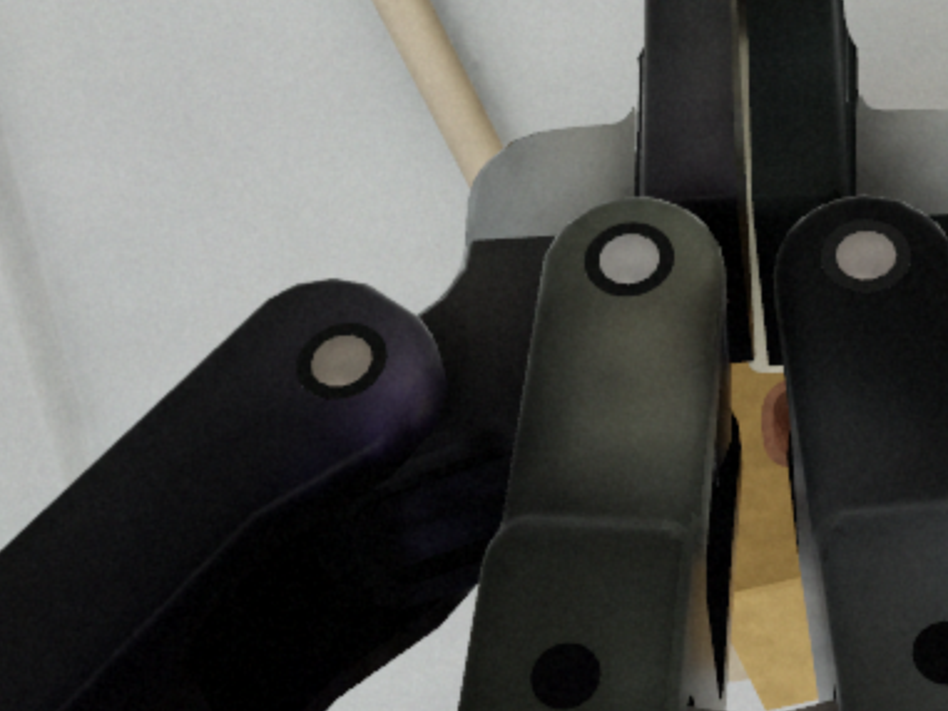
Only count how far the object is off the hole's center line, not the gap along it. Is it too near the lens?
Yes
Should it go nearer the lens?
No
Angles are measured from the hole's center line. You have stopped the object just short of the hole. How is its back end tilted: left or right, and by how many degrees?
Right, 11°
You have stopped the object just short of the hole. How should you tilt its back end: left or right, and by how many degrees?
Left, 11°
